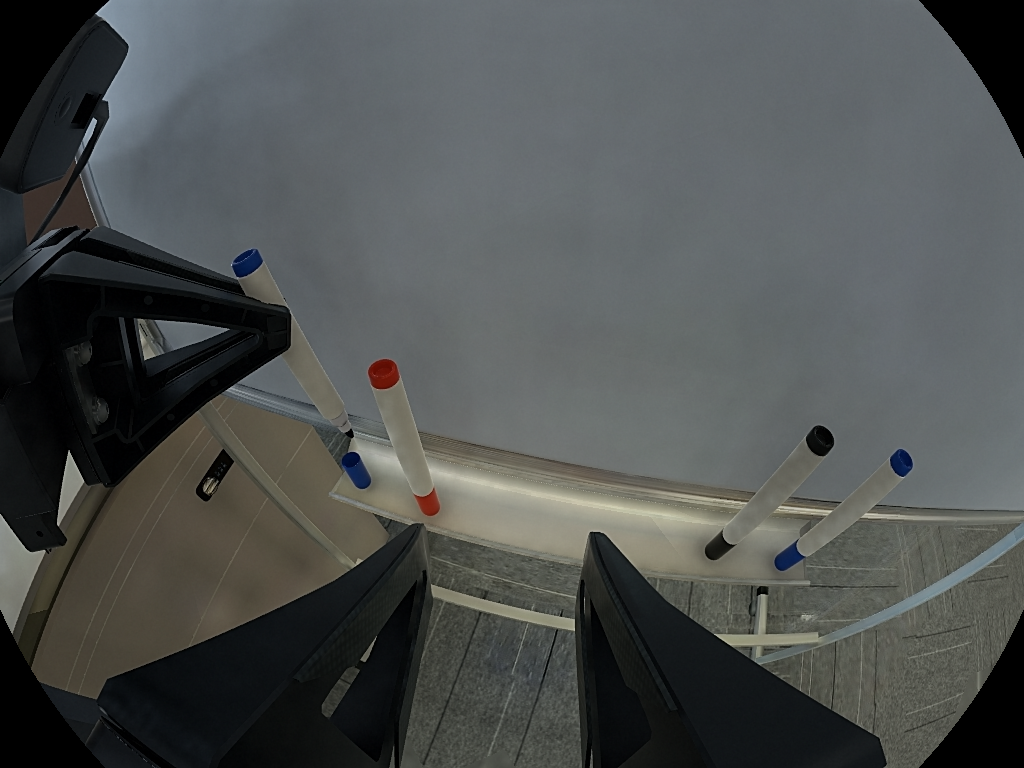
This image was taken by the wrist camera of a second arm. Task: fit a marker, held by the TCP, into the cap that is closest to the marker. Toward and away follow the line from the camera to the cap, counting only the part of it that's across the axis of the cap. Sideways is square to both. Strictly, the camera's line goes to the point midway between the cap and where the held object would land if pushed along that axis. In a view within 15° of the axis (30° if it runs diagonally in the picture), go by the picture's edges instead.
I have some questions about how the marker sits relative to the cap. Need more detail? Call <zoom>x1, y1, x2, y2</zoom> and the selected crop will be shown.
<zoom>320, 380, 450, 510</zoom>
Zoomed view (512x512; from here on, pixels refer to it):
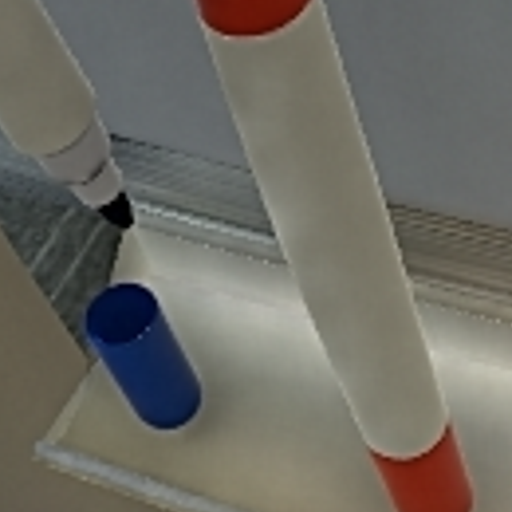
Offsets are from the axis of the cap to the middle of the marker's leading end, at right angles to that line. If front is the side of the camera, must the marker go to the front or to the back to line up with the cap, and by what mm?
To the back, 7.4 mm.
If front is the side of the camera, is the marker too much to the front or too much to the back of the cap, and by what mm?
Too much to the front, 7.4 mm.
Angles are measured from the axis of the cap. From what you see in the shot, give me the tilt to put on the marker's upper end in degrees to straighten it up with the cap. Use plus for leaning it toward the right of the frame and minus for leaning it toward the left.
5°
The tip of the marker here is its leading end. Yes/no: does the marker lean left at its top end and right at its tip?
yes
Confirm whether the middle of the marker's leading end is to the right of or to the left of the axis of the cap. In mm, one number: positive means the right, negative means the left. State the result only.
6.5
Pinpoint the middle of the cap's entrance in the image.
[120, 314]
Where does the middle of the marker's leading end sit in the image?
[128, 225]
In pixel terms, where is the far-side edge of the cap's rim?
[107, 291]
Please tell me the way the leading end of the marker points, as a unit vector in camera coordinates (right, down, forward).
[0.11, 0.67, 0.74]
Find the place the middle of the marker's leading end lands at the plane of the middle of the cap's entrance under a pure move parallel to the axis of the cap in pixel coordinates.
[185, 329]
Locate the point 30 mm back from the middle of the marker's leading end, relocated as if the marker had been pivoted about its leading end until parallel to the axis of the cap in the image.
[39, 53]
